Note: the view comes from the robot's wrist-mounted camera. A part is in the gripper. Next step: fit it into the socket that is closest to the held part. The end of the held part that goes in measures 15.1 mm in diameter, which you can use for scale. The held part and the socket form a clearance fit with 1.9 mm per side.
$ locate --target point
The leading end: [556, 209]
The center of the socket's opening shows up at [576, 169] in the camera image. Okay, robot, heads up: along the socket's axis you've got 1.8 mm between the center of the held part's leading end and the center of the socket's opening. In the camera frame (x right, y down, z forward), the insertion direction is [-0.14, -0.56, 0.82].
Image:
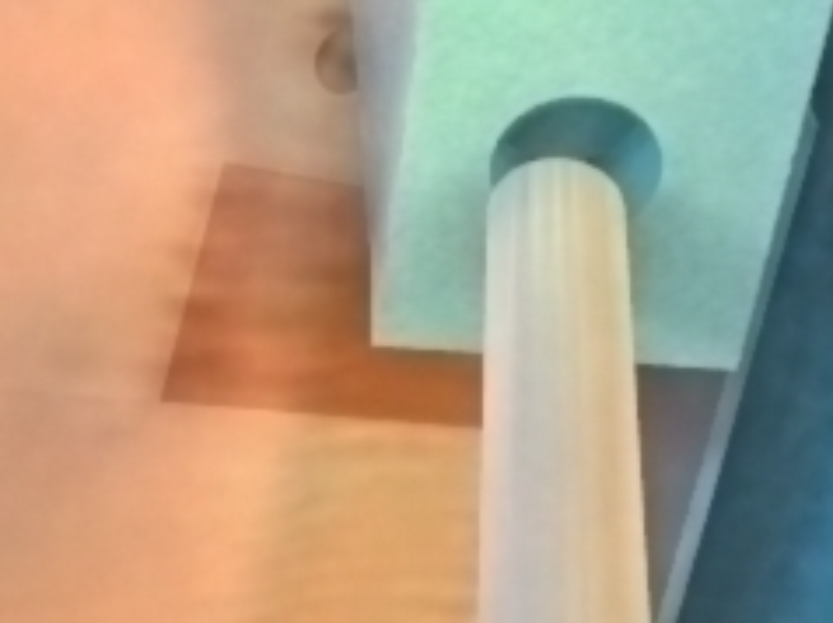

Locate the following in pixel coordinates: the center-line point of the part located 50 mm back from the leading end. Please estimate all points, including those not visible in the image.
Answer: [556, 562]
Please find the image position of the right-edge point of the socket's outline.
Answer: [662, 157]
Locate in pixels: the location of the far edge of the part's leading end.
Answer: [563, 260]
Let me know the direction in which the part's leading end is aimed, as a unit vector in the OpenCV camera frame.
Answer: [-0.06, -0.62, 0.78]
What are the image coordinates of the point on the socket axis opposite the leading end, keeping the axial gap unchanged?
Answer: [577, 178]
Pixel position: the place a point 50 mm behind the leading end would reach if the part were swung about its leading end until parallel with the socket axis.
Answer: [597, 533]
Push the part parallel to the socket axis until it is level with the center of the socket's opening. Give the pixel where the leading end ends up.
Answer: [555, 200]
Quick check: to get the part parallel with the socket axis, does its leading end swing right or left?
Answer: Left
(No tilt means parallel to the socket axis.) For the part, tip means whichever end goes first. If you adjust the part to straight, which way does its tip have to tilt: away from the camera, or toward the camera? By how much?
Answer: Away from the camera, 4 degrees
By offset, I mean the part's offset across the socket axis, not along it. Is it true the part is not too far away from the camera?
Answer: No
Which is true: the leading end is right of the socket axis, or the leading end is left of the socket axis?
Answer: Left
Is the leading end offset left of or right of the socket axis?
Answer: Left
